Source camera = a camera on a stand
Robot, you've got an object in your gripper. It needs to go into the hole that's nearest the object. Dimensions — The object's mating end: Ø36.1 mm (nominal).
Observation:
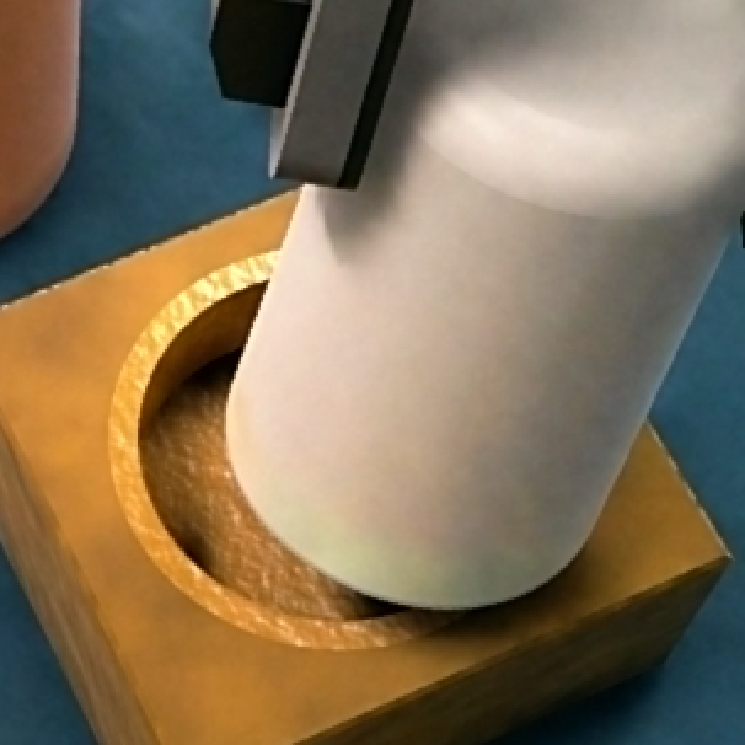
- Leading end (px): (412, 449)
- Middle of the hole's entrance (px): (329, 441)
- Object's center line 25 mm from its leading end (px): (481, 280)
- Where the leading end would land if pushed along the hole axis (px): (406, 468)
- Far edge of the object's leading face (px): (452, 313)
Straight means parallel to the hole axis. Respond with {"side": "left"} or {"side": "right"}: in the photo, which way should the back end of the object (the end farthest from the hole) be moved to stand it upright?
{"side": "left"}
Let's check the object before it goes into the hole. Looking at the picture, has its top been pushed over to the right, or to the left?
Right
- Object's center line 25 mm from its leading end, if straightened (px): (454, 329)
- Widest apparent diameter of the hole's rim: 386 px
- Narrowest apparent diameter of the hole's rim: 345 px
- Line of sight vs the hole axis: 26 deg
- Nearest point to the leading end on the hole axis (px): (334, 422)
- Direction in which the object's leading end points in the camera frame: [-0.11, 0.61, 0.78]
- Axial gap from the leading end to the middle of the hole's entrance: 4.2 mm
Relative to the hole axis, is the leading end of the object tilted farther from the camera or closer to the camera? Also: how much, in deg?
13 deg closer
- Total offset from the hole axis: 7.7 mm
